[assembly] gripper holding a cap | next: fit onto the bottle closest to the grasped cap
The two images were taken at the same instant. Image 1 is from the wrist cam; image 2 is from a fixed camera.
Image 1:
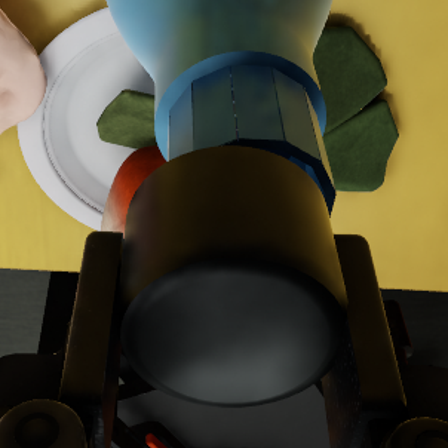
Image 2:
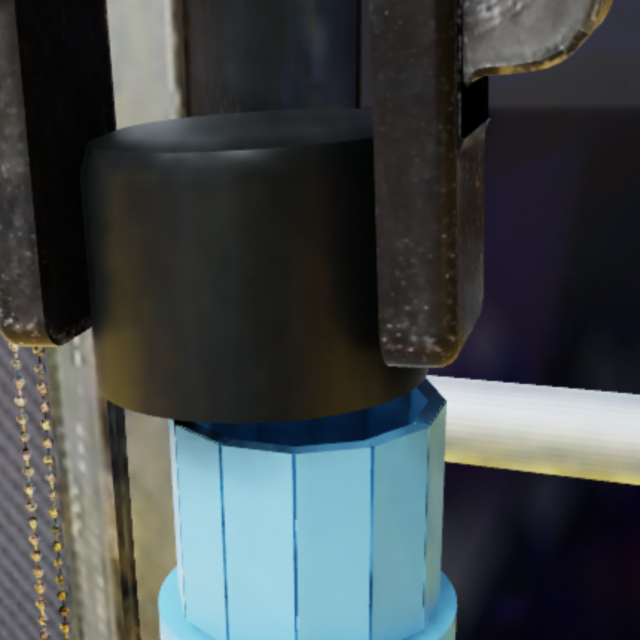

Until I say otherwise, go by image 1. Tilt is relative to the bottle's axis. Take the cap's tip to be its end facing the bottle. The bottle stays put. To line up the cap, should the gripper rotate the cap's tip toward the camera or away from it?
Rotate the tip 3° toward the camera.
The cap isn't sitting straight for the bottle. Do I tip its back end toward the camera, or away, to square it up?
Away
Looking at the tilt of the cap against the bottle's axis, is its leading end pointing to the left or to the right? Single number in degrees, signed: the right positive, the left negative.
1
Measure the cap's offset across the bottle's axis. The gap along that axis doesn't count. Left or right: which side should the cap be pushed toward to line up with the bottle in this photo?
right
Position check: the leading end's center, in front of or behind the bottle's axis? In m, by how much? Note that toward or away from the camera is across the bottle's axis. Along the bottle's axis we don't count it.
0.0016 m behind
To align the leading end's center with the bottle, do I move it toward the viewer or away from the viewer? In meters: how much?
0.0016 m toward
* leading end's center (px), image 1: x=226, y=228
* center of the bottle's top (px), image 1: x=250, y=206
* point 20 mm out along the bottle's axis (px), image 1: x=259, y=285
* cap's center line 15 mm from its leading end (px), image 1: x=228, y=285
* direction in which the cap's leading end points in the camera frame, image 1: [0.04, -0.63, 0.77]
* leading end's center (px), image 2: x=259, y=373
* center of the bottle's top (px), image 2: x=304, y=399
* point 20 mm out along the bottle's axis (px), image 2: x=302, y=228
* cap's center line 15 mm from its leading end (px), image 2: x=254, y=242
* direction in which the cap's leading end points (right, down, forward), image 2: [0.07, 0.94, 0.33]
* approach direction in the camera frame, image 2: [0.07, 0.92, 0.39]
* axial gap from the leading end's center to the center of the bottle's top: 0.0036 m
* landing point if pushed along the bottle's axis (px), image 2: x=260, y=403
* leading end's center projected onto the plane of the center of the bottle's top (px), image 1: x=225, y=215
